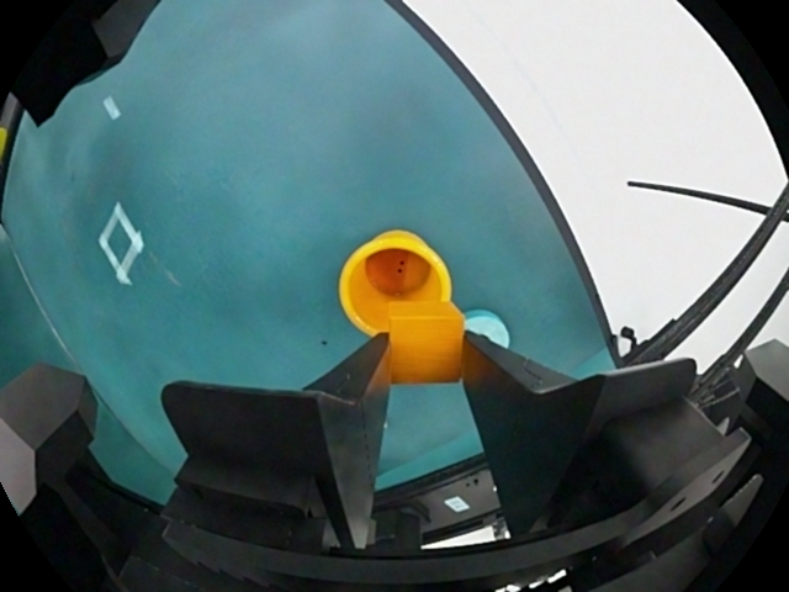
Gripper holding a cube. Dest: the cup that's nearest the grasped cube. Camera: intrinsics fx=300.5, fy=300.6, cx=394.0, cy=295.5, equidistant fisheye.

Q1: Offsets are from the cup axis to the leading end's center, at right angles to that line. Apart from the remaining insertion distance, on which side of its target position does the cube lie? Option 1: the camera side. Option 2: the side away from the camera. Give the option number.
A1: 2

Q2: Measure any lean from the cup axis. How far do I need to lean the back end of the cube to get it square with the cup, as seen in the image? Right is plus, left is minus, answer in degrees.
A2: -3°

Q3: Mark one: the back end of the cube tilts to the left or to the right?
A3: right

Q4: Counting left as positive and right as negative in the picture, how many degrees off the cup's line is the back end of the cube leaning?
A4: -3°

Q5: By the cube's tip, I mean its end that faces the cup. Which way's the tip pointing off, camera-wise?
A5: Away from the camera.

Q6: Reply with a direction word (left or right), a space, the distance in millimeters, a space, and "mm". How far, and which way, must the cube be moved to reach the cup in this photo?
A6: left 12 mm

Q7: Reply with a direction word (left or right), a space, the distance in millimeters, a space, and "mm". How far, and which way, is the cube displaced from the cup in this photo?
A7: right 12 mm
